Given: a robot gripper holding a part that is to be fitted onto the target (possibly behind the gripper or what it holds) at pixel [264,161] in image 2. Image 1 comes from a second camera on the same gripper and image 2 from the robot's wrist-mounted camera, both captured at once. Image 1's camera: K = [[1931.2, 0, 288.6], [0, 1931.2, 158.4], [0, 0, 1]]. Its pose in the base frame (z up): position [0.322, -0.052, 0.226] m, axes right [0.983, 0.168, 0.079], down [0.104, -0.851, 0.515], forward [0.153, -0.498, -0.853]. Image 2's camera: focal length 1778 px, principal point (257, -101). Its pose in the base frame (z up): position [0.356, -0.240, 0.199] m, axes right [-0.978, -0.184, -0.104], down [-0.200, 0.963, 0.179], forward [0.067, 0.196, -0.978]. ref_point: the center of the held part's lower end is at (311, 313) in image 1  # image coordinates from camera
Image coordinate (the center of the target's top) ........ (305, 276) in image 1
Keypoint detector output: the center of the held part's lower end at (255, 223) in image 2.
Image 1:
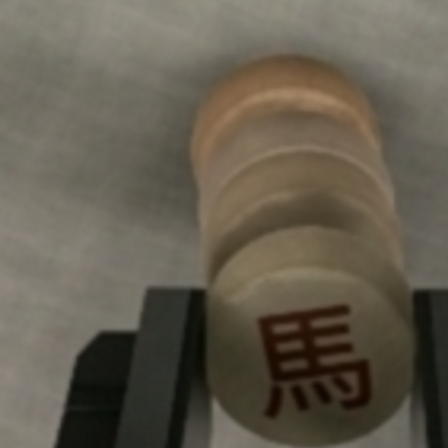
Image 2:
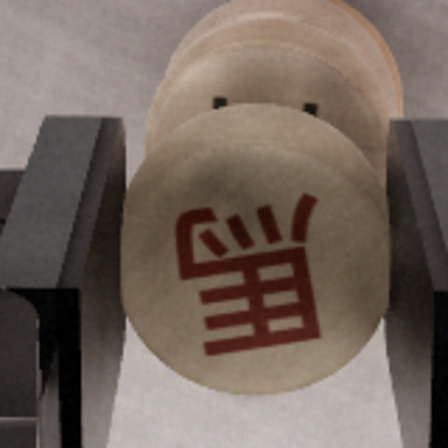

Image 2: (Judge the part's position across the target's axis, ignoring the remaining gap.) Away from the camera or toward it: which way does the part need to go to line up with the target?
toward
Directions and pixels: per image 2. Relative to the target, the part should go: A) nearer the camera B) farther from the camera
A
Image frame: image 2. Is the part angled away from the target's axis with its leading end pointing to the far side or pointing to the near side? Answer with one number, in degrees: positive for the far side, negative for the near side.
-2
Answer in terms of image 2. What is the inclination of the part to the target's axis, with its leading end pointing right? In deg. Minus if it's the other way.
-7
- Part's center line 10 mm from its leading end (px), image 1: (310, 361)
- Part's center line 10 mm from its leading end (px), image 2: (255, 271)
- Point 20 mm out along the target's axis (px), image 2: (241, 235)
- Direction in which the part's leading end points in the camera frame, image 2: [0.00, -0.24, 0.97]
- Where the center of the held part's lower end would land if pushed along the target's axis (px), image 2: (267, 183)
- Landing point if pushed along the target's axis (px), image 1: (303, 260)
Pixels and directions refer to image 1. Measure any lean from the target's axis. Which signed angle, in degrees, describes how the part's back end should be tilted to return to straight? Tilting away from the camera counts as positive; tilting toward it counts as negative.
+4°
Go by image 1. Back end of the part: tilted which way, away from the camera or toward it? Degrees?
Toward the camera, 4°
